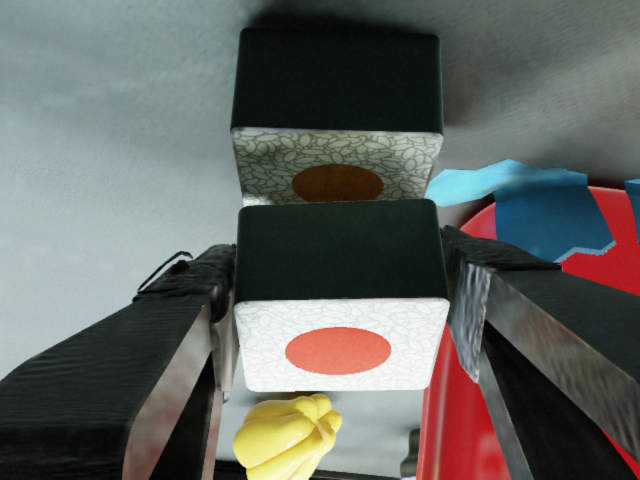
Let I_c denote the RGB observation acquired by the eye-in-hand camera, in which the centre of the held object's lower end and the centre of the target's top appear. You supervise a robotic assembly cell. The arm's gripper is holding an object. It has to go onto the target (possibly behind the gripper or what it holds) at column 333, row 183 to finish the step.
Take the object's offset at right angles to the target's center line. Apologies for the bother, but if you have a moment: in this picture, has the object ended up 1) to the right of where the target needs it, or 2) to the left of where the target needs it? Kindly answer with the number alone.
1
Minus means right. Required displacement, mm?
0.6 mm
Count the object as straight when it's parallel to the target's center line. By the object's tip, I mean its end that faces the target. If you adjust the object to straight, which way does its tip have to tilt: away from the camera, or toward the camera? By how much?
Toward the camera, 11 degrees
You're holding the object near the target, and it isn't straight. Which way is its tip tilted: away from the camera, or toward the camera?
away
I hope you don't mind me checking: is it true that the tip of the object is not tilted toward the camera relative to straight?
Yes
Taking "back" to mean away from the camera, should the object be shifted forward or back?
forward
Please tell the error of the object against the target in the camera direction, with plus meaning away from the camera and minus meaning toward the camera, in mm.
+12.5 mm
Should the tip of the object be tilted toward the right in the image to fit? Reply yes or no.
yes
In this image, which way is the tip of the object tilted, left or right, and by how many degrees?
Left, 4 degrees
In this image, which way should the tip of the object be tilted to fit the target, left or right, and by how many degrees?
Right, 4 degrees
